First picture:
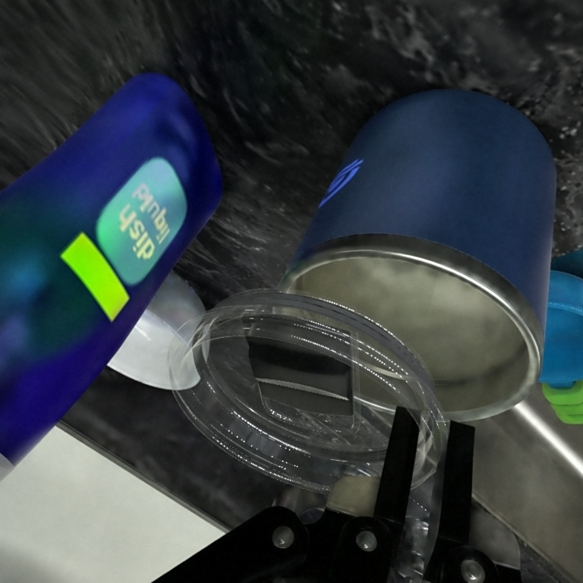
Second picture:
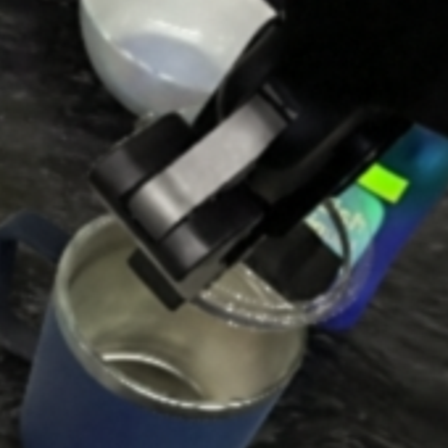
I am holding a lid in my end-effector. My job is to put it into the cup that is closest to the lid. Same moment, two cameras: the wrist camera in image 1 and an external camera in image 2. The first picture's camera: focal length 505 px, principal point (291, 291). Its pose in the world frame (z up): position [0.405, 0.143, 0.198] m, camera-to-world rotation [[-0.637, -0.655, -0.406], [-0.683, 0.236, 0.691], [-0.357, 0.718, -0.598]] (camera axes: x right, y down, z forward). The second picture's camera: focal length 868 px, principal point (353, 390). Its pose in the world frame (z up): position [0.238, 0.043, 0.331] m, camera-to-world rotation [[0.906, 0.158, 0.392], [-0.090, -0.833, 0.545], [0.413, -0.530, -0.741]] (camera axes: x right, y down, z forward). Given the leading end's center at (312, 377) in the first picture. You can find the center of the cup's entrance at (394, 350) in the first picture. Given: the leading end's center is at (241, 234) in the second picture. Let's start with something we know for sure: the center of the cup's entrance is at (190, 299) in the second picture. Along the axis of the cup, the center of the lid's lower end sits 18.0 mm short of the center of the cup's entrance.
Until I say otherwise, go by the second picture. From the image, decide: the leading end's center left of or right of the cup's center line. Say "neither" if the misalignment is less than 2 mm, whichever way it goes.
Right

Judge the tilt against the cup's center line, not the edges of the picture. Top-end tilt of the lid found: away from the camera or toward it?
The top end is tilted 4° toward the camera.

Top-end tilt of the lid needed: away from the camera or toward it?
The top end needs tilting 4° away from the camera.

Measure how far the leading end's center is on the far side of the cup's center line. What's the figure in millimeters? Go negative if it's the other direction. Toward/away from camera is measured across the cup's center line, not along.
22.1

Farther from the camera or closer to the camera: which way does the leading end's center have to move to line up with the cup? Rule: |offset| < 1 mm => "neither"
Closer

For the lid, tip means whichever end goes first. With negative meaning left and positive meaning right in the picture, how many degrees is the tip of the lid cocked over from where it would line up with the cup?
-4°

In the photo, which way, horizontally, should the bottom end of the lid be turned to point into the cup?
Right

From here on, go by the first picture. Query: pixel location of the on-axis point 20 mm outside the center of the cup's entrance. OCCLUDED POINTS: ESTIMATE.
(379, 400)

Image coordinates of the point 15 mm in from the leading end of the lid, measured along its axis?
(297, 415)

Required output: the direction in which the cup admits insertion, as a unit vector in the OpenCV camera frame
[0.36, -0.72, 0.60]

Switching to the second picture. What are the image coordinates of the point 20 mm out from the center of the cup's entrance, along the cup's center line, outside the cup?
(206, 263)

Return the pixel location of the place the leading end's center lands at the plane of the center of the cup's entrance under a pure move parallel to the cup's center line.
(226, 267)

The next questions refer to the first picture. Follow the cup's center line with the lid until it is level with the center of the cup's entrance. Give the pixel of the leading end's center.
(329, 335)

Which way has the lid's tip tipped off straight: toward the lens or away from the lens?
Away from the lens, by 5°.
